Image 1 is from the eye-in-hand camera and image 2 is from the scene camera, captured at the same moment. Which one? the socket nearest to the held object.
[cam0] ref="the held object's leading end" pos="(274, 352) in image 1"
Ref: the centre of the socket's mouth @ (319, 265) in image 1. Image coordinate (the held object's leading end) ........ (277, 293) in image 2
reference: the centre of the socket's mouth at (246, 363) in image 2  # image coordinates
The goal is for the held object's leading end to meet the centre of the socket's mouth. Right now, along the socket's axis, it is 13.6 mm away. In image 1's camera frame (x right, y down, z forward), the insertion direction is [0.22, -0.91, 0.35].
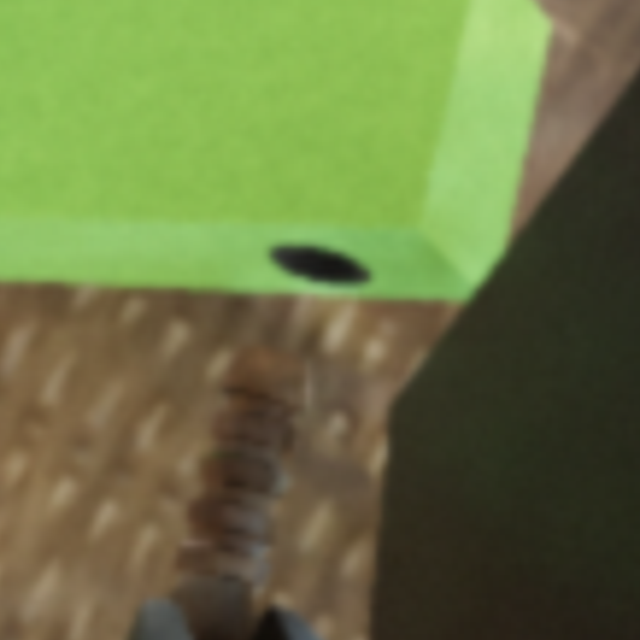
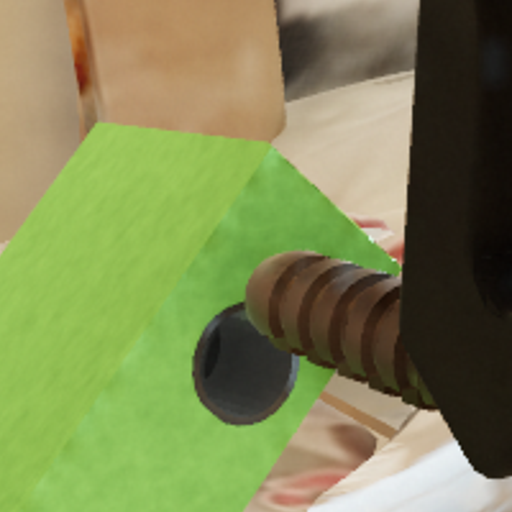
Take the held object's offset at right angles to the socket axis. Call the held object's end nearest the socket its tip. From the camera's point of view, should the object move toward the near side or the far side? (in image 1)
Toward the far side.
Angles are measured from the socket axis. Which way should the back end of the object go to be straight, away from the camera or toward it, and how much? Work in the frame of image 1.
Toward the camera, 5.4 degrees.
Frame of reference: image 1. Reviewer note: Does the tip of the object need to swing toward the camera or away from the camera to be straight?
The tip needs to swing 5.4° away from the camera.
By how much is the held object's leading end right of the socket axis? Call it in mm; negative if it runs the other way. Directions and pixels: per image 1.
-2
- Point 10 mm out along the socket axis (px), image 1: (298, 351)
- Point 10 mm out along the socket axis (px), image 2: (304, 378)
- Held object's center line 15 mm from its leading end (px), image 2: (378, 329)
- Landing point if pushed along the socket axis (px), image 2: (198, 276)
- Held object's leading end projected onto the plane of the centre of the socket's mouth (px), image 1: (305, 231)
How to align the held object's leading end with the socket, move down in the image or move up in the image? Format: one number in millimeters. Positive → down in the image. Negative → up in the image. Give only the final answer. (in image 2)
7
